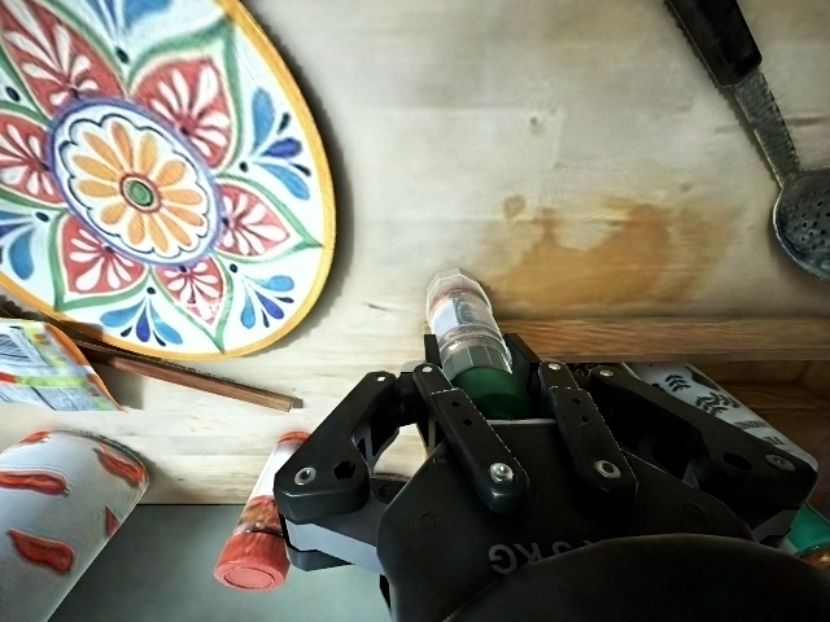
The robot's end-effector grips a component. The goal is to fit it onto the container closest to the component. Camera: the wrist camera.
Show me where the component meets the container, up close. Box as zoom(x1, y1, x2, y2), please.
zoom(420, 310, 550, 440)
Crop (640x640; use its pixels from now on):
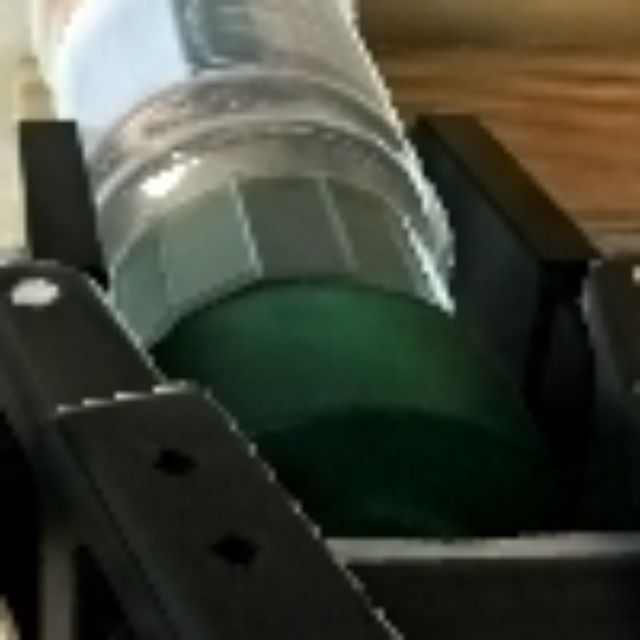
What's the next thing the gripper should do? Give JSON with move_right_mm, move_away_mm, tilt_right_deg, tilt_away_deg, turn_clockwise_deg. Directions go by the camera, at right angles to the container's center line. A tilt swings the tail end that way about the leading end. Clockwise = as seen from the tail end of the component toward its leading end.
{"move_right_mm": 0.1, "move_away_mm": -2.3, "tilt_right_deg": 1, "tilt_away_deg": -1, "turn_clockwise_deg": 0}
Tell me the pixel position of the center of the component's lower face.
(305, 438)
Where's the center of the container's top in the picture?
(295, 398)
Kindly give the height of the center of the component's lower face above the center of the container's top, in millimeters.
2.9
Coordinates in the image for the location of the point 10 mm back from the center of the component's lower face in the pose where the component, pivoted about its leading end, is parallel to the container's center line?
(328, 520)
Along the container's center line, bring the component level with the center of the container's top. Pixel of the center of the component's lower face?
(299, 415)
